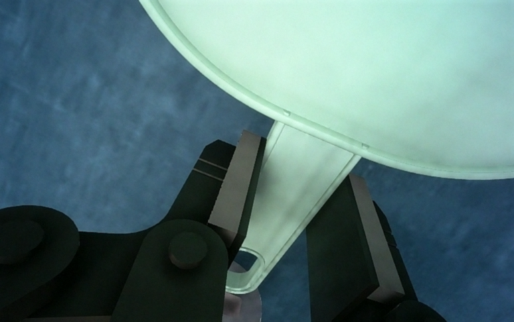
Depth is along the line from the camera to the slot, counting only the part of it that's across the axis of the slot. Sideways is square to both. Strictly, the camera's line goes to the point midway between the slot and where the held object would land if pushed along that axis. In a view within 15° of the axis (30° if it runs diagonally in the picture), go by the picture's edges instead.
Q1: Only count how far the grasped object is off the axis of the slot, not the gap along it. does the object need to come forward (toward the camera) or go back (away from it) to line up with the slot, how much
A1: forward, 3.4 mm

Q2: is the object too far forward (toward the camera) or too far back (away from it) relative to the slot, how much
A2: too far back, 3.4 mm
